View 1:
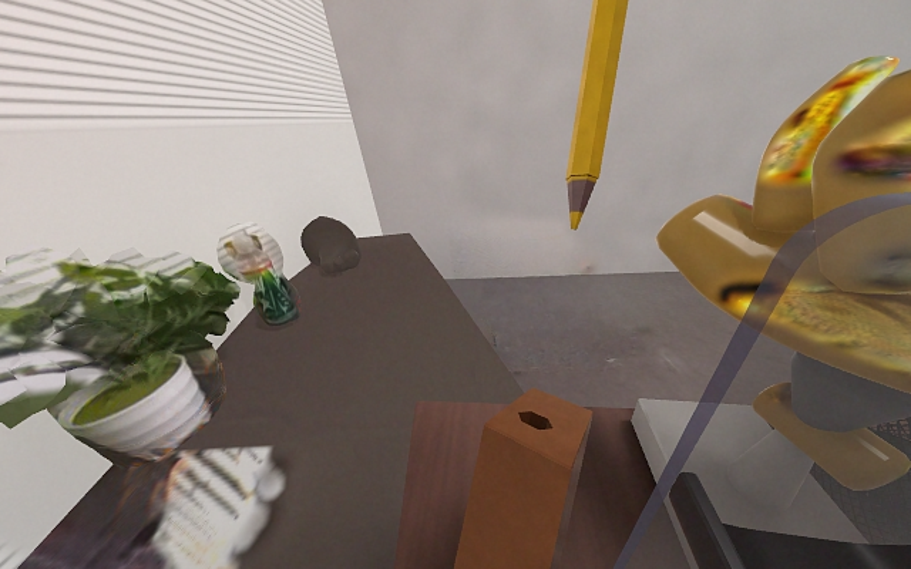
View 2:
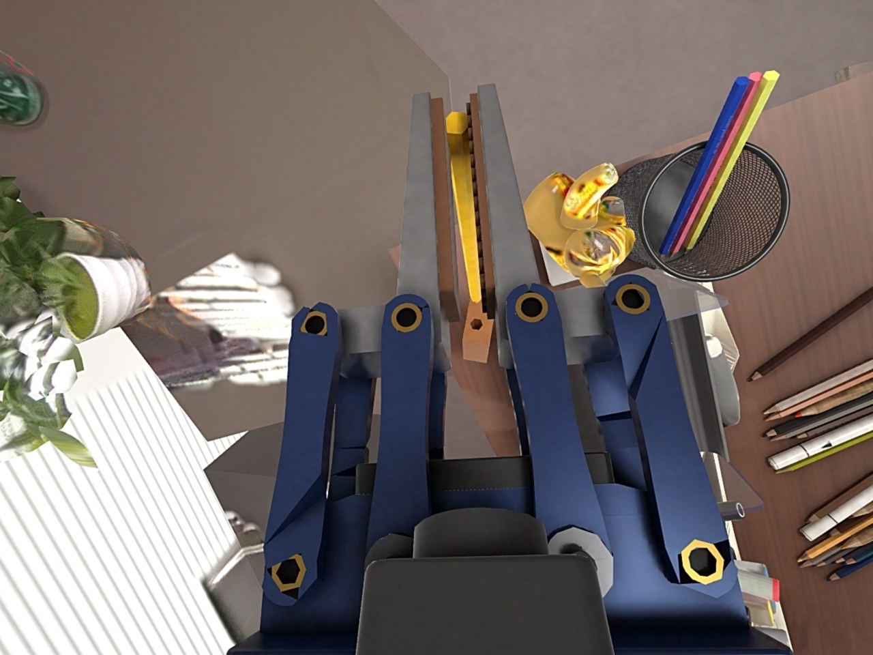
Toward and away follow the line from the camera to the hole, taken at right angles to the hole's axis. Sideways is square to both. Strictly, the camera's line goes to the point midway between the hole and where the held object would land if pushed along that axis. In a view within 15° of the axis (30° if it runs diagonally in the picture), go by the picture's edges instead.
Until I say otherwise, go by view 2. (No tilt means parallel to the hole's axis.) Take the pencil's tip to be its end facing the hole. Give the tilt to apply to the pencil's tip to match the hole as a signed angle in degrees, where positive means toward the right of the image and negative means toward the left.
-3°

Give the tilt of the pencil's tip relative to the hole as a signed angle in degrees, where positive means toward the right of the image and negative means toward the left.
+3°

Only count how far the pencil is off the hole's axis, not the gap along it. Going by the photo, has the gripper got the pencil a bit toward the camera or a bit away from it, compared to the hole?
A bit toward the camera, 3.4 mm.

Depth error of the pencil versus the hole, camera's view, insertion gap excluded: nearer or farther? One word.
nearer

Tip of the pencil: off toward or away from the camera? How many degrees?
Away, 6°

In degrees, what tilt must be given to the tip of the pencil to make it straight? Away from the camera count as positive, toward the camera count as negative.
-6°
